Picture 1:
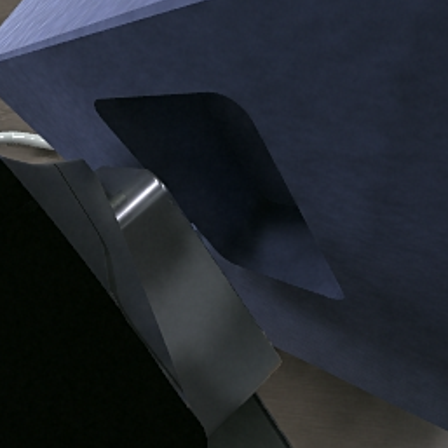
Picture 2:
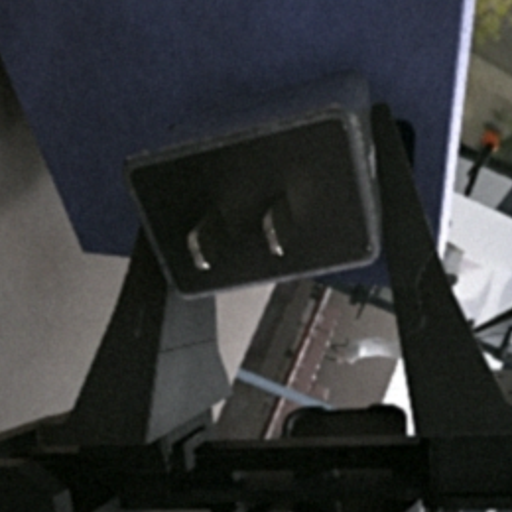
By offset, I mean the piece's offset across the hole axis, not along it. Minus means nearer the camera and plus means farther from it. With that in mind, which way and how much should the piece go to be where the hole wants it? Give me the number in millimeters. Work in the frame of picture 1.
-11.6 mm
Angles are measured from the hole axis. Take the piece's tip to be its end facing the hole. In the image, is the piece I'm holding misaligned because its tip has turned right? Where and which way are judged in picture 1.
Yes
